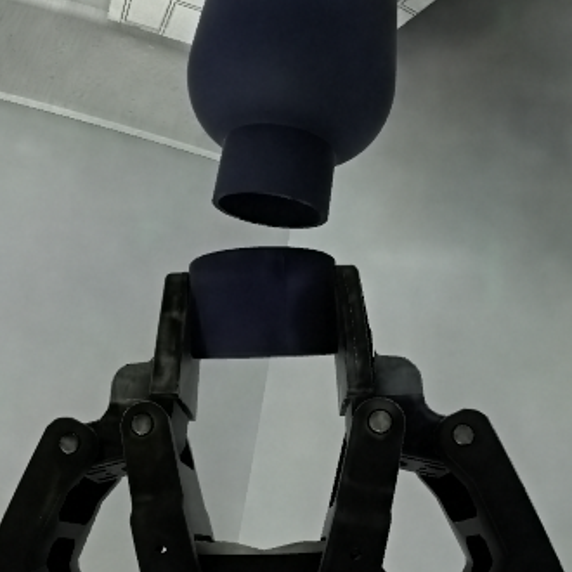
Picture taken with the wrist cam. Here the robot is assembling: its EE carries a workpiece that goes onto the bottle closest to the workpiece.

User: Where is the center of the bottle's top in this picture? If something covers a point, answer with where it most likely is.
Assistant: (269, 211)
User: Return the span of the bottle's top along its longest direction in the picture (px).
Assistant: 117 px
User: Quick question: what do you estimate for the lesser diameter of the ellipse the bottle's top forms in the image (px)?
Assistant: 34 px
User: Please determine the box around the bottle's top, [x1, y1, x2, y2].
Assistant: [211, 190, 327, 228]
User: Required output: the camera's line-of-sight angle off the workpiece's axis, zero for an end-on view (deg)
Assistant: 78 degrees
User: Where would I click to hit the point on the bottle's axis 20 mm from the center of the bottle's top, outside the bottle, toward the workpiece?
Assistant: (259, 274)
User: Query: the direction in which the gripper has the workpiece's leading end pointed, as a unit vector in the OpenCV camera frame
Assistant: [-0.03, -0.97, 0.26]
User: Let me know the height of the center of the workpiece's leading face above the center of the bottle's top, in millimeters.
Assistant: 17.4 mm
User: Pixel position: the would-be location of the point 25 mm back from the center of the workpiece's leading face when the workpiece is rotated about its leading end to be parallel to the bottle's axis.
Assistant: (248, 348)
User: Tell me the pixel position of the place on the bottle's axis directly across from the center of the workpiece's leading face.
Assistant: (260, 266)
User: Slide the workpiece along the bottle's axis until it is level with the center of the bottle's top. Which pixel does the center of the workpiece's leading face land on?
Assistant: (271, 206)
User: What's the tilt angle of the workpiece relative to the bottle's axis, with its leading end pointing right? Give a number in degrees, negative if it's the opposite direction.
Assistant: -11
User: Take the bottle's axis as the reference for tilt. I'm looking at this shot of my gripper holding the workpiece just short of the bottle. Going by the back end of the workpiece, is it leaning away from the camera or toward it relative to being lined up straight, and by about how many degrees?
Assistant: Toward the camera, 2°
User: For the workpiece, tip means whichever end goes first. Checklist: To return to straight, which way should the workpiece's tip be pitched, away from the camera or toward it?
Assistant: The tip should be pitched 2° toward the camera.
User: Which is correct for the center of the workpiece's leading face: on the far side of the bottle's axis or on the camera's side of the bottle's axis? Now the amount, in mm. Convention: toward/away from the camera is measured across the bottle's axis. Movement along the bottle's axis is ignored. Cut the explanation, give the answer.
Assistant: Camera's side, 5.4 mm
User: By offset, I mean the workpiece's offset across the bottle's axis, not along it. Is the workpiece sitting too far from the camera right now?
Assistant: No
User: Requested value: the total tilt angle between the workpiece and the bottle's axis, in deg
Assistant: 11 degrees
